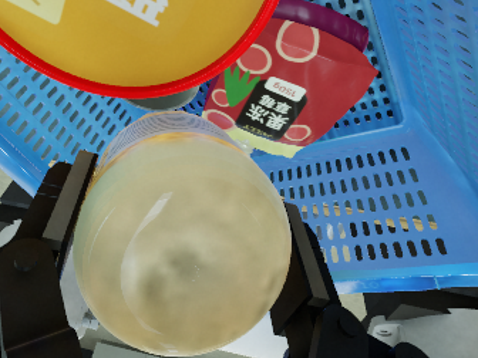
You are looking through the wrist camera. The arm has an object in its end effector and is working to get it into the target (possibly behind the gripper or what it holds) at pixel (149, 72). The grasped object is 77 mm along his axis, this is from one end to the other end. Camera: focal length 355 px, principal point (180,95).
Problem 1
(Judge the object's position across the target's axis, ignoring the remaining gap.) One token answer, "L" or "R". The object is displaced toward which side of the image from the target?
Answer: R
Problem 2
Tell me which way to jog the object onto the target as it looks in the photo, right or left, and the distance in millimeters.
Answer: Left, 30.5 millimeters
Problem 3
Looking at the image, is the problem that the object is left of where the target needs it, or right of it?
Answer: It's right of it.
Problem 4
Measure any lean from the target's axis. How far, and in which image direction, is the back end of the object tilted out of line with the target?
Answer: 6° to the right
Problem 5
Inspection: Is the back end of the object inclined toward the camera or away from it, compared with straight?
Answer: The back end is inclined 35° toward the camera.
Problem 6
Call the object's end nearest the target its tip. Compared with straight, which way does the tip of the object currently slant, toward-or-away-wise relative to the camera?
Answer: Away from the camera
